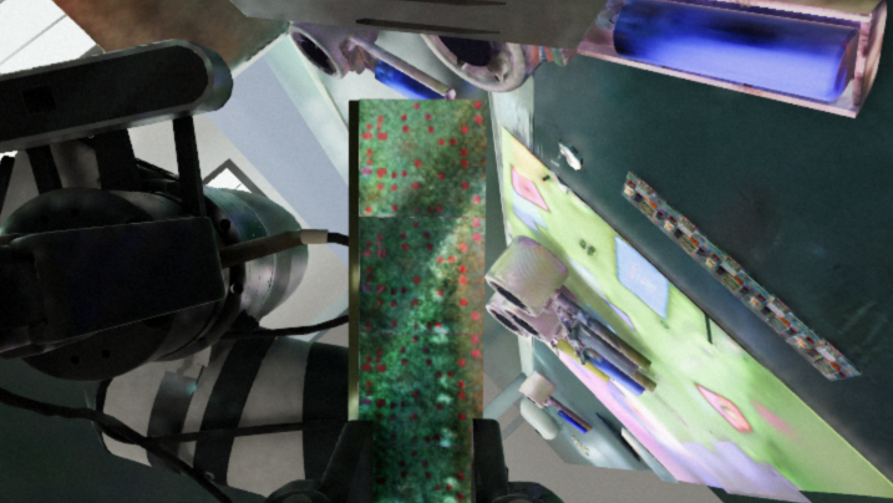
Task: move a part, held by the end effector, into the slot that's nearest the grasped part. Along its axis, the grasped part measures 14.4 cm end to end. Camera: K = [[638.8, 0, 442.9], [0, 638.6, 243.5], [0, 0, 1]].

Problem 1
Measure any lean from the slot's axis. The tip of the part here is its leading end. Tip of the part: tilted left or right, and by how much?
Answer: Left by 6°
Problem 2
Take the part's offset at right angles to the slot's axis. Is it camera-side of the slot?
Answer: No.
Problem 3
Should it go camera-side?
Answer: Yes.
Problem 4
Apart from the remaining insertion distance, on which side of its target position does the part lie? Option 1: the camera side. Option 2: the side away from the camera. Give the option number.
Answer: 2
